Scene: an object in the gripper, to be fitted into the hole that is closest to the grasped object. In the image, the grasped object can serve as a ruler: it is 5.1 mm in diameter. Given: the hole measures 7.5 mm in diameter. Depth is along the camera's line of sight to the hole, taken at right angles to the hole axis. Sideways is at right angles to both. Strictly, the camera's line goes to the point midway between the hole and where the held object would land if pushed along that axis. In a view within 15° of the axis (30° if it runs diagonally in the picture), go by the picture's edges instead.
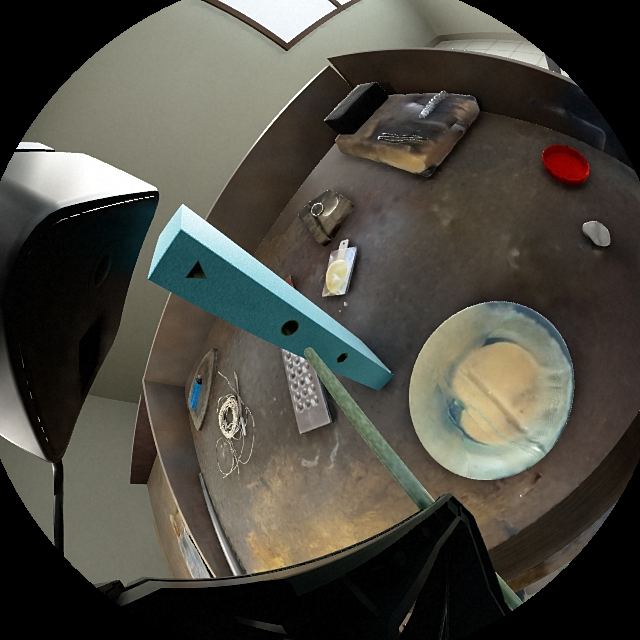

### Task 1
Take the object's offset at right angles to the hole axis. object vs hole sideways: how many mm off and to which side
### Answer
1 mm, right
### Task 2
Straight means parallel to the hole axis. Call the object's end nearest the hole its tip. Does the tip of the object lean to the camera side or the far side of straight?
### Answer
It leans to the camera side, by 3°.
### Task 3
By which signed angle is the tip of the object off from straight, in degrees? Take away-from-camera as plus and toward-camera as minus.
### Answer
-3°
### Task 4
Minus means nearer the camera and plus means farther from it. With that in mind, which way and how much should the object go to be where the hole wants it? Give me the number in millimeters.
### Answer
-2 mm
